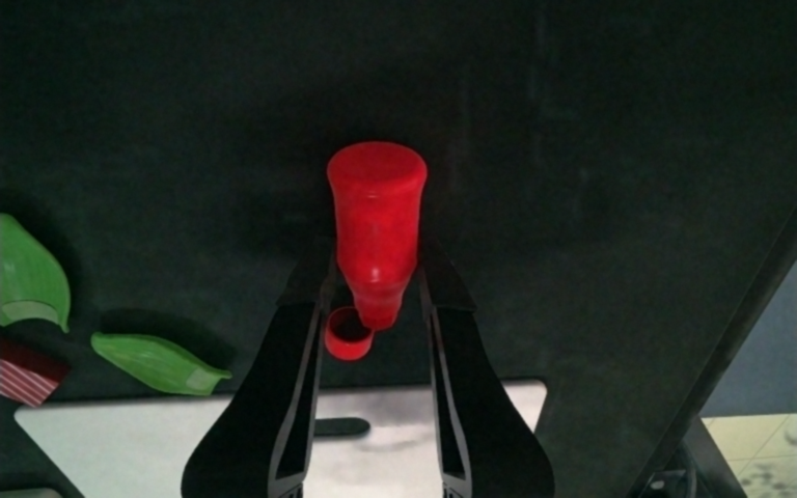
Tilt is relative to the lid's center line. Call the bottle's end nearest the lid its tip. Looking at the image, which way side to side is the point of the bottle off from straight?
Right

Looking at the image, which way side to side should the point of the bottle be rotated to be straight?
Left

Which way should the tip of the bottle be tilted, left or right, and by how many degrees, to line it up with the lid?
Left, 10 degrees

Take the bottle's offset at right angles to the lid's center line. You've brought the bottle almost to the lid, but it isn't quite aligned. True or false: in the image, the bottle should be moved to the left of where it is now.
True

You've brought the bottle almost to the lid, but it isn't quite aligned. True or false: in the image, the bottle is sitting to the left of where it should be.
False

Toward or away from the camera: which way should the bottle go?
Toward the camera
